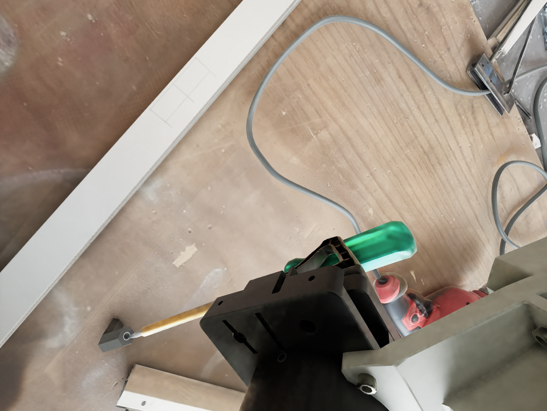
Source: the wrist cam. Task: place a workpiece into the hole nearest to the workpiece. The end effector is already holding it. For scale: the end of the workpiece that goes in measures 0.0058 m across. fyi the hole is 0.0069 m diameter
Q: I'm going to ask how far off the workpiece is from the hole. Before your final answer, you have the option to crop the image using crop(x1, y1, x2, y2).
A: crop(90, 290, 190, 390)
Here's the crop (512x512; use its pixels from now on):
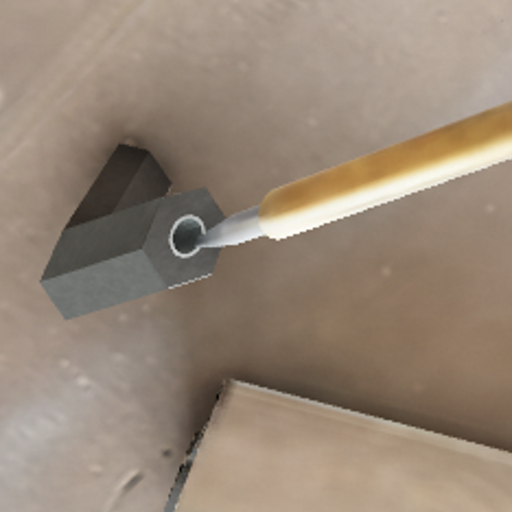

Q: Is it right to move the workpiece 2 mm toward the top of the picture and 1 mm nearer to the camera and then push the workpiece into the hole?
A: No. Swing the workpiece's tail end 4.7° further from the camera, pivoting on its leading end. Then make that move, and push it straight in.
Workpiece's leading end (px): (198, 242)
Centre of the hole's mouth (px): (187, 236)
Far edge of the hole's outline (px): (202, 231)
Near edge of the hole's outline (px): (172, 240)
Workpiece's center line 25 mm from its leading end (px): (276, 214)
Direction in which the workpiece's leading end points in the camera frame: [-0.84, 0.42, 0.34]
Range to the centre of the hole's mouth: 33.6 cm
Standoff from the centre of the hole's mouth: 2 mm
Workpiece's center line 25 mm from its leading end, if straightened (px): (285, 214)
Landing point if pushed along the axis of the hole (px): (191, 244)
